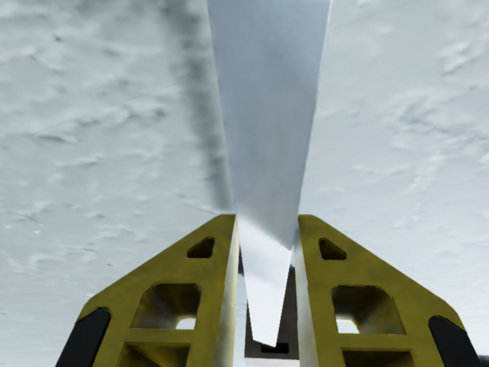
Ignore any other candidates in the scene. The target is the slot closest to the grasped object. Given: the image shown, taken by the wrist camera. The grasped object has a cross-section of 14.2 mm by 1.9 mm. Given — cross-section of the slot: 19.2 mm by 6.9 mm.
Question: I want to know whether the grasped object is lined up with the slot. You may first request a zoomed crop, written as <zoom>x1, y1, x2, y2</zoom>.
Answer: <zoom>190, 267, 290, 367</zoom>
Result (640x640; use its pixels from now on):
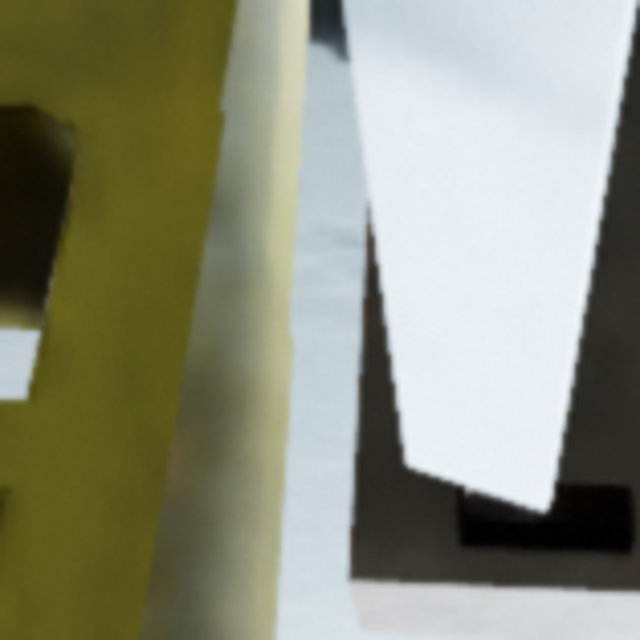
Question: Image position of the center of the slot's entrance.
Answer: (545, 516)
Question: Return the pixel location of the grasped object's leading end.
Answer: (478, 479)
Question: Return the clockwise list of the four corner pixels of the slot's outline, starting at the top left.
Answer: (456, 479), (634, 486), (635, 553), (454, 545)
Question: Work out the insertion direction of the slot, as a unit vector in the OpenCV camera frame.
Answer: [0.06, 0.59, 0.80]
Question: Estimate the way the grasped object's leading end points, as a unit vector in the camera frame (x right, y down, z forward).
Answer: [0.04, 0.49, 0.87]
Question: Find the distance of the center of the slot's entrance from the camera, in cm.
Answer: 30.5 cm
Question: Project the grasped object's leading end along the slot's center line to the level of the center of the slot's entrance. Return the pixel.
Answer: (487, 577)
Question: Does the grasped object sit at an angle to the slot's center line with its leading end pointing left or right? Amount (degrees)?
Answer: Left, 1°
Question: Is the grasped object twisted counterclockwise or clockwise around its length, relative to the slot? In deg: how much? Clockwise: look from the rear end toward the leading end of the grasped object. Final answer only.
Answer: Clockwise, 15°
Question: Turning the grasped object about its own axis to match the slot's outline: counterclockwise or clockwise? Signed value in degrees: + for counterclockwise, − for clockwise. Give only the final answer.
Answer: 15
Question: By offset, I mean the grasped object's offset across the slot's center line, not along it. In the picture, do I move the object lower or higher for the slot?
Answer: Move it higher in the picture.
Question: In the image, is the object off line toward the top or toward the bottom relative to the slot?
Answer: Toward the bottom
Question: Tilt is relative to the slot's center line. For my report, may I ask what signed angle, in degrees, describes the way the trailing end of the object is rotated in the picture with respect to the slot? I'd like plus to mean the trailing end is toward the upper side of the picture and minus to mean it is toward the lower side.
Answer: -7°
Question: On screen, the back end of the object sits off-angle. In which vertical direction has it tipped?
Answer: Down
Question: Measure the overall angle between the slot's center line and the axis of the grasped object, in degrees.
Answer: 7°
